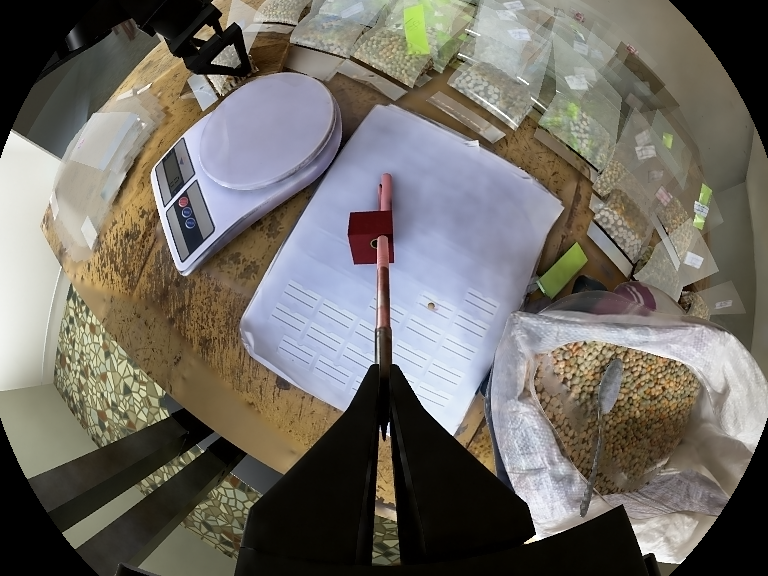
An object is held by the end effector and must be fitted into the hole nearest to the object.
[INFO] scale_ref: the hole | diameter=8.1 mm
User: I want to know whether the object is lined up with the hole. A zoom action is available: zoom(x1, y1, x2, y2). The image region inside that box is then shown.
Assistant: zoom(330, 210, 430, 310)
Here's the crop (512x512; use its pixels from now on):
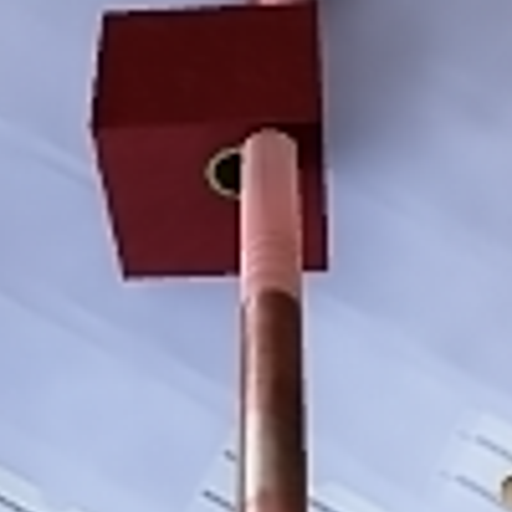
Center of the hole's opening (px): [244, 173]
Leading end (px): [270, 147]
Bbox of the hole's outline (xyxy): [213, 151, 275, 193]
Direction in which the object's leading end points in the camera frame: [-0.01, -0.71, 0.70]
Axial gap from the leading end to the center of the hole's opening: 1 mm
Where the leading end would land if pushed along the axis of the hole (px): [270, 139]
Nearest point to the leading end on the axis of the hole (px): [244, 180]
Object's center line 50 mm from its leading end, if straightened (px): [270, 490]
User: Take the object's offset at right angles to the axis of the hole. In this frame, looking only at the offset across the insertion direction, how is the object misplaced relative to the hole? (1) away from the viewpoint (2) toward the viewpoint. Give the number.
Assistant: 2
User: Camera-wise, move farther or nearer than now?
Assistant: Farther
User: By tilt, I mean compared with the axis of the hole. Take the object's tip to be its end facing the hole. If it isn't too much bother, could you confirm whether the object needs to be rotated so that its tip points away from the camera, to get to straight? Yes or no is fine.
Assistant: No
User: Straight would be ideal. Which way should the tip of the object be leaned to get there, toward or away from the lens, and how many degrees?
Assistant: Toward the lens, 11°
